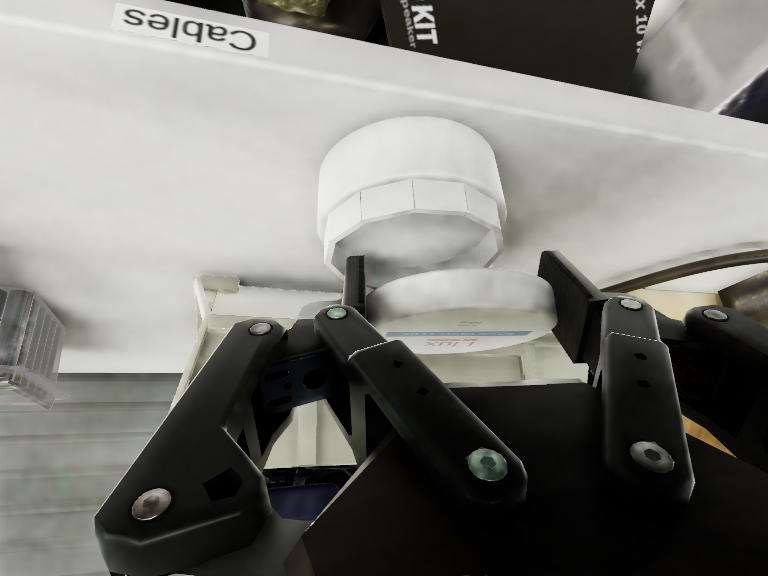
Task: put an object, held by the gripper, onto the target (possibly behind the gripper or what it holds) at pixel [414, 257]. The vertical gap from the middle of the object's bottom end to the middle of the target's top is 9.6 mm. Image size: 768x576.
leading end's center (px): [454, 300]
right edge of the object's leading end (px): [550, 292]
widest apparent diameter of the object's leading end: 191 px
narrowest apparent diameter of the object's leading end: 56 px
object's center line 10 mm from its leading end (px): [457, 328]
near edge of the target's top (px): [405, 210]
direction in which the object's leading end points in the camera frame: [-0.04, -0.94, 0.33]
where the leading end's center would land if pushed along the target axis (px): [451, 274]
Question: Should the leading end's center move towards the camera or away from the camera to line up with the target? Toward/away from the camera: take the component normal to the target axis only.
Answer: towards
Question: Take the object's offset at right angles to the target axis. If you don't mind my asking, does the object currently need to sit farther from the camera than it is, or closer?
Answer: closer
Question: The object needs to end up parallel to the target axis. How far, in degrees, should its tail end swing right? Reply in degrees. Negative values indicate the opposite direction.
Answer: 2
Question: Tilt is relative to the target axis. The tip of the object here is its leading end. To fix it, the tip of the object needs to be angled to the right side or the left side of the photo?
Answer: It needs to be angled to the left side.
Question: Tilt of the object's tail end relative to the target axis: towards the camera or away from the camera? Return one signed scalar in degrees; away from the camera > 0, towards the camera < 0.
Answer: 3
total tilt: 4°
